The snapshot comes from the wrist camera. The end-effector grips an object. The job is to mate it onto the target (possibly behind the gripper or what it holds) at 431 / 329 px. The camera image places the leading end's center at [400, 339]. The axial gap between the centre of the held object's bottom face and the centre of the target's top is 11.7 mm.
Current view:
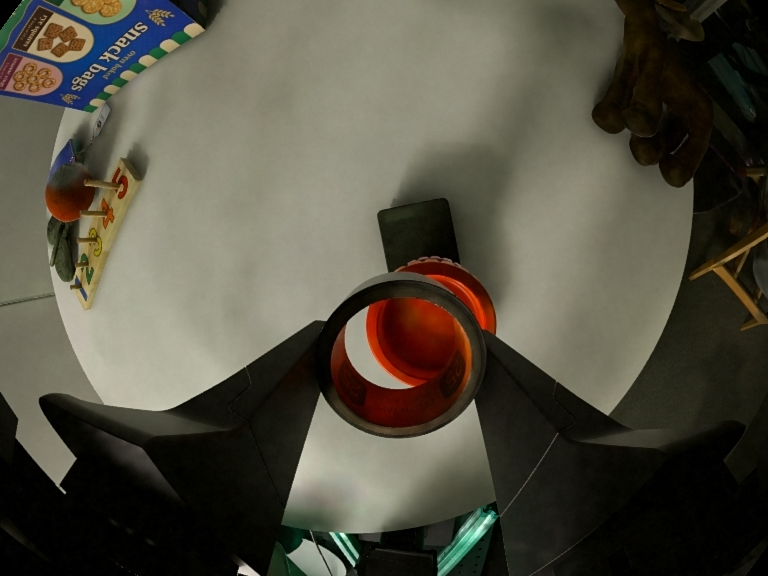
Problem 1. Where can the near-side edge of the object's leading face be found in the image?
[411, 270]

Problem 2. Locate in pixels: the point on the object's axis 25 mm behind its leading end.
[402, 367]

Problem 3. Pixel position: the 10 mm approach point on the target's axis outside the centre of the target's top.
[431, 337]

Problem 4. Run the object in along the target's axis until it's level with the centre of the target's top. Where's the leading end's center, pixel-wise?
[403, 330]

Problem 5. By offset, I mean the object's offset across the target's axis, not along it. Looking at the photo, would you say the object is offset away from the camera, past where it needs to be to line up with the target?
Yes

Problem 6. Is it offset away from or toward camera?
Away
